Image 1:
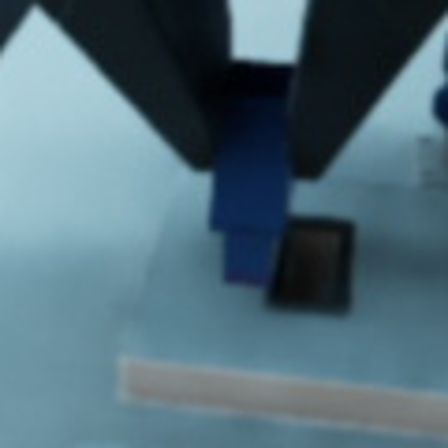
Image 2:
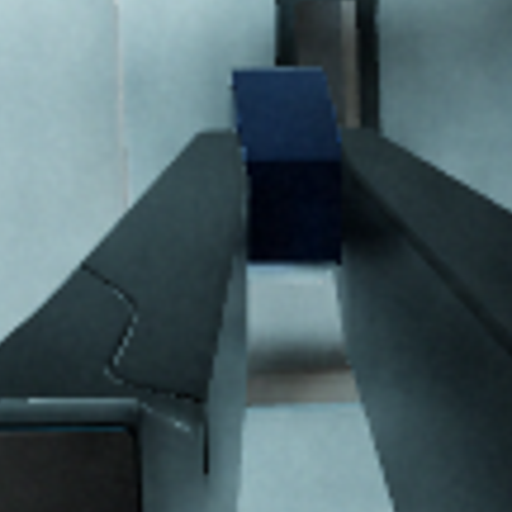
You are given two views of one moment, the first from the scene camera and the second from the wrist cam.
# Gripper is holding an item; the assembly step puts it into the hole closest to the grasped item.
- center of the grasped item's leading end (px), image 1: (256, 246)
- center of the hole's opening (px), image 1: (312, 262)
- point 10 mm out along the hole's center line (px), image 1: (317, 207)
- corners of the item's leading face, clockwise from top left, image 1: (243, 207), (287, 212), (270, 288), (222, 283)
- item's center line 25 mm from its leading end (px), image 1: (261, 86)
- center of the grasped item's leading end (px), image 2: (268, 146)
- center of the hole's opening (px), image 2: (328, 79)
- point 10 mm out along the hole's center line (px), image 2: (343, 95)
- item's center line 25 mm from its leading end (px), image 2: (293, 209)
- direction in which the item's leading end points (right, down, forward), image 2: [0.01, -0.10, 1.00]
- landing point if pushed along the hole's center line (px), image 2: (262, 133)
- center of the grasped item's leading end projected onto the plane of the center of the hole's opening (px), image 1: (254, 281)
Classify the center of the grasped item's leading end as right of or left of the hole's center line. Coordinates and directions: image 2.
left
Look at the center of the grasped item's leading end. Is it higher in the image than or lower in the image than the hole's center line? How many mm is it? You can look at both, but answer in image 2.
lower, 6.6 mm
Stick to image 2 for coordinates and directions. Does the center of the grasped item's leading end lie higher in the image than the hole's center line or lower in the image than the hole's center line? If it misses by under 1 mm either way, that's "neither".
lower
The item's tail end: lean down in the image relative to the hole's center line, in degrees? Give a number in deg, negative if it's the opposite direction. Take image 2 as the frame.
0
